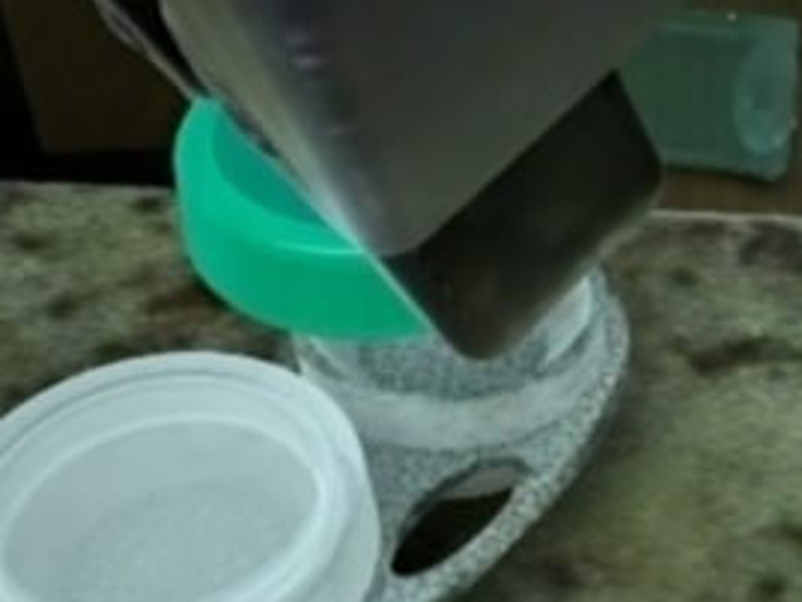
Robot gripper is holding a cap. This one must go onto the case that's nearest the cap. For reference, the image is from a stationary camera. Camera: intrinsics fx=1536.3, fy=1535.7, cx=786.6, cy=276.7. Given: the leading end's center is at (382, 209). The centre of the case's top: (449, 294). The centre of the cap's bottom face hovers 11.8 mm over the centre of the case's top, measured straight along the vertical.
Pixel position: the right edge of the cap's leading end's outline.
(569, 193)

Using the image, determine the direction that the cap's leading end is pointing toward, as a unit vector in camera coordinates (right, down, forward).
[-0.09, 0.73, 0.68]

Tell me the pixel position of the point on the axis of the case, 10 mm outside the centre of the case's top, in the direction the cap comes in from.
(442, 206)

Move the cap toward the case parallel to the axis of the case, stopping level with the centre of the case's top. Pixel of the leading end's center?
(394, 314)

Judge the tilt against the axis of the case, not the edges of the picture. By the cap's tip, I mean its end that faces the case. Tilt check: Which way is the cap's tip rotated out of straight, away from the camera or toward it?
The tip is rotated 3° away from the camera.

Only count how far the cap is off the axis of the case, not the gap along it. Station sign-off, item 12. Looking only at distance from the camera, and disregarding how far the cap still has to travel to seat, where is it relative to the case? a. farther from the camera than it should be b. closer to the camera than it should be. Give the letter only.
b

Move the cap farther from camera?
Yes
